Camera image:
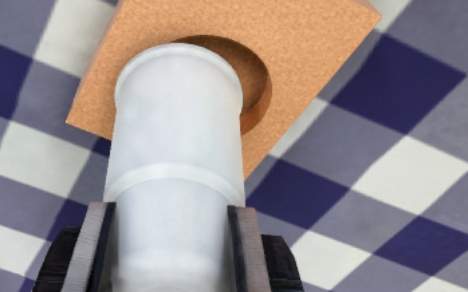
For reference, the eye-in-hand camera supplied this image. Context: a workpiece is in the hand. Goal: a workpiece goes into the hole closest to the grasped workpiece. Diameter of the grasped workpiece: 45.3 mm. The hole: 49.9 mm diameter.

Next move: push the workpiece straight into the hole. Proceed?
No. Move the workpiece 0.0088 m right. Then push it straight in.
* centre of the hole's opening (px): (202, 94)
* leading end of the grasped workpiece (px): (178, 95)
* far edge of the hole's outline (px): (202, 145)
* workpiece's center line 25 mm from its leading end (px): (176, 146)
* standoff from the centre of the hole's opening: 0.0020 m
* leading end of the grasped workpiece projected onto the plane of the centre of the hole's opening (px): (178, 92)
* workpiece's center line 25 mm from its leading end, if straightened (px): (177, 146)
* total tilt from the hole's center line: 1°
